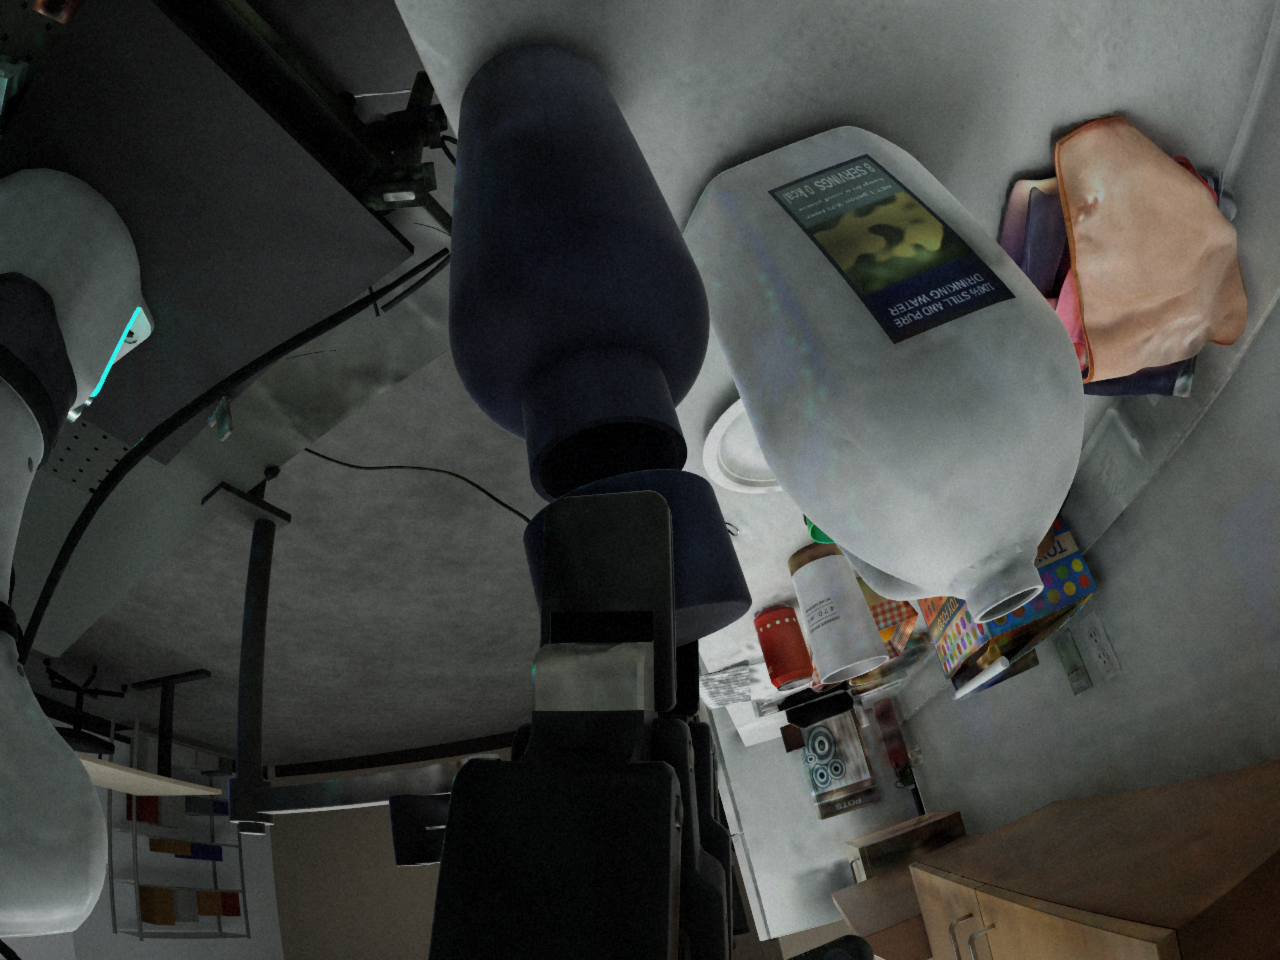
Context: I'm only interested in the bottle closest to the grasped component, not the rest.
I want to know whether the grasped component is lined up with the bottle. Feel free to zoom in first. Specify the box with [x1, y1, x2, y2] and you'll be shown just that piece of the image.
[400, 340, 750, 690]
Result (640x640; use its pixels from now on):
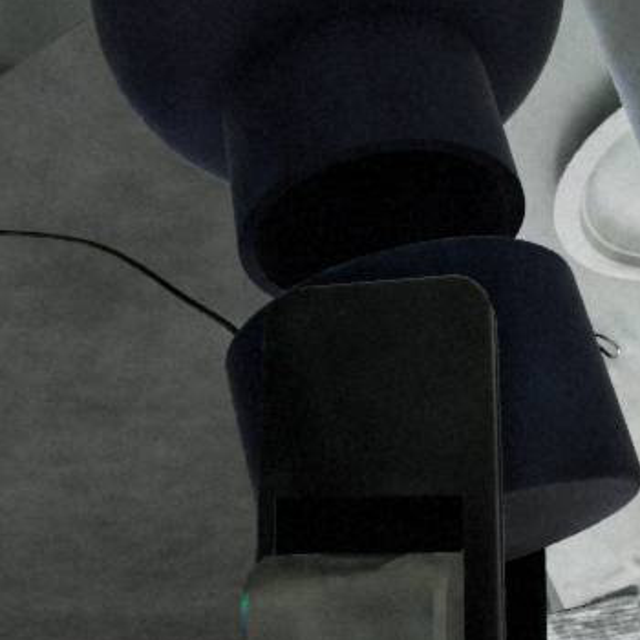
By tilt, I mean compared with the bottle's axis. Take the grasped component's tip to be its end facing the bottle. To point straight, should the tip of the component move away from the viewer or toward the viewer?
away
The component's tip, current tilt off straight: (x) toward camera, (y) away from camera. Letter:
x
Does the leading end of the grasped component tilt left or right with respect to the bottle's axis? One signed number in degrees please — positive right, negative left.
-3
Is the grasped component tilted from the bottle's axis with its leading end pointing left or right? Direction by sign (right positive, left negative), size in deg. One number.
-3
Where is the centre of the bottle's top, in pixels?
[383, 234]
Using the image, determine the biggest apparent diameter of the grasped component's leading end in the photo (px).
358
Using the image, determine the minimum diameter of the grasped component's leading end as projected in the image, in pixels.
138
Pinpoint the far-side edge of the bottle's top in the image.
[399, 308]
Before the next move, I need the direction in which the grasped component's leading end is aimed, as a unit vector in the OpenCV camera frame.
[-0.27, -0.87, 0.42]
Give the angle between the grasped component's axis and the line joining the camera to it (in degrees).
68
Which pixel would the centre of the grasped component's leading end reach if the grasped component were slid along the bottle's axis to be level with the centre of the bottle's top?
[380, 233]
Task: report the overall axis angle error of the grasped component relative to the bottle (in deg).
8
